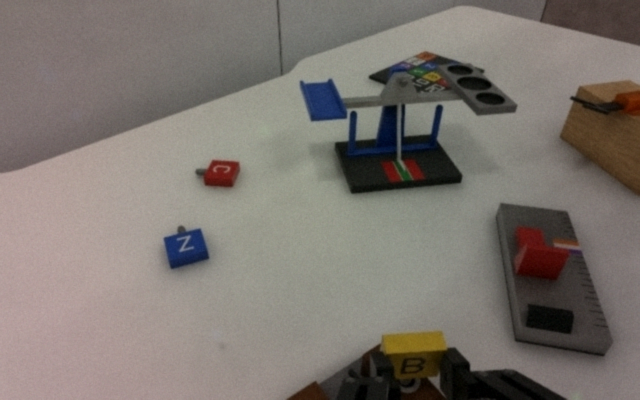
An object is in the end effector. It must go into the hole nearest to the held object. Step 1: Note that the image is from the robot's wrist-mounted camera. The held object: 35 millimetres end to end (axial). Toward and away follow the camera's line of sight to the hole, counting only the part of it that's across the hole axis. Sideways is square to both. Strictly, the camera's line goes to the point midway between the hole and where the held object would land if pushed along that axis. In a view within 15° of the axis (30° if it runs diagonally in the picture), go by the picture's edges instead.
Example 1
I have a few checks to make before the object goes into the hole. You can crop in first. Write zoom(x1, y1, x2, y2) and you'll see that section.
zoom(340, 300, 440, 400)
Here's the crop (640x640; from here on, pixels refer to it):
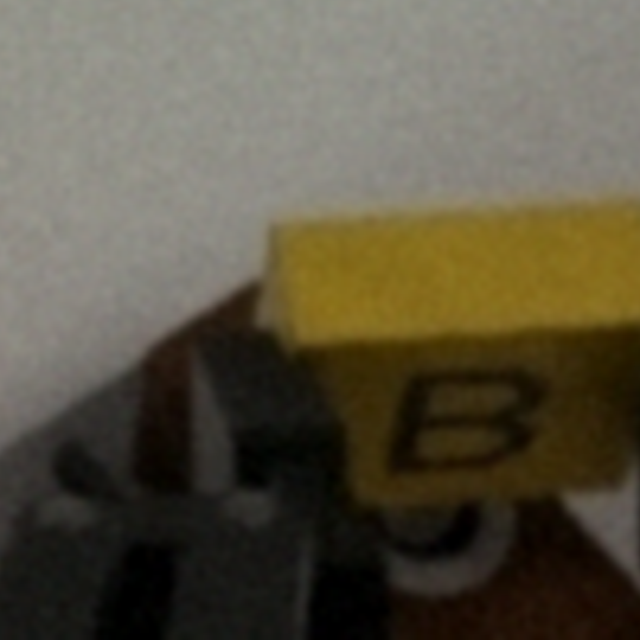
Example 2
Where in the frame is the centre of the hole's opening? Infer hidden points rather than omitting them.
(421, 505)
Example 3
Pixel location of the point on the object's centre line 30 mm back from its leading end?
(467, 307)
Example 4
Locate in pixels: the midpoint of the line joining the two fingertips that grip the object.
(464, 445)
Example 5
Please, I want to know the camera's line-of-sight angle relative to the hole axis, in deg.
31°
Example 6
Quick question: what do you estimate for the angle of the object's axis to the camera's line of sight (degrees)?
27°
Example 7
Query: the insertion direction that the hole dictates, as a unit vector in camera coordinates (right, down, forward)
[-0.01, 0.78, 0.62]
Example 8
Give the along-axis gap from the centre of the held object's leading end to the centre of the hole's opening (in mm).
1 mm
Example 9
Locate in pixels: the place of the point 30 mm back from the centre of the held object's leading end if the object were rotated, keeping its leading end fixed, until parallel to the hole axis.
(468, 279)
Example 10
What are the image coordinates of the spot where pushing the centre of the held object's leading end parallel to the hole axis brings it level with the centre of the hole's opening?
(410, 524)
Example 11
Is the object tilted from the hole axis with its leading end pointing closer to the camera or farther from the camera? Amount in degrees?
Farther, 4°
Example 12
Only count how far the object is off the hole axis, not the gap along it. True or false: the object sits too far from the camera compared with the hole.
False
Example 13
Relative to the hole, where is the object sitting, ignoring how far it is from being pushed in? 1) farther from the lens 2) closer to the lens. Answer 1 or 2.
2
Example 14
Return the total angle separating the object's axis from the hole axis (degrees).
4°
